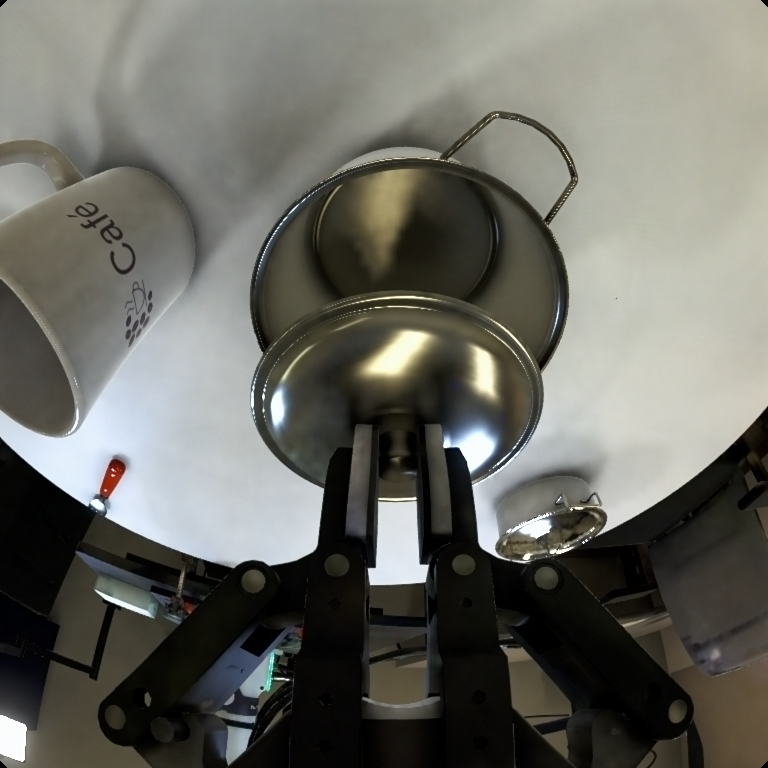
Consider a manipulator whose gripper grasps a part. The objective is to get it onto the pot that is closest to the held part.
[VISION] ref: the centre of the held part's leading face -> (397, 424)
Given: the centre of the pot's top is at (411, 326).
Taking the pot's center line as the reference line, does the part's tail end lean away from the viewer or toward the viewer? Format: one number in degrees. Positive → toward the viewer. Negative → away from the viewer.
0
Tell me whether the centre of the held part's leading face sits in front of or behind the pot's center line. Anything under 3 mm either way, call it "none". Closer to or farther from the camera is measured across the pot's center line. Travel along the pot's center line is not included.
behind
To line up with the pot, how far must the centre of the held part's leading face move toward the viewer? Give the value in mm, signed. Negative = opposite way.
+32.3
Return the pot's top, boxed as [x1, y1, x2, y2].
[249, 156, 570, 435]
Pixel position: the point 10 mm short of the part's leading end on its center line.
(398, 448)
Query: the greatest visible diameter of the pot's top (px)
321 px
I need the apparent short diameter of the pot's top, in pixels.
277 px
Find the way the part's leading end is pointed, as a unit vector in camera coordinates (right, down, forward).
[0.01, -0.66, 0.75]
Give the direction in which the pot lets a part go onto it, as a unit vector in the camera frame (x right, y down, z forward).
[0.02, -0.66, 0.75]
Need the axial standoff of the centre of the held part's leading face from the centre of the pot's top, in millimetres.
8.4 mm
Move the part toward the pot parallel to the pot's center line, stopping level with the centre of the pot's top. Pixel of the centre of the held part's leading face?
(397, 406)
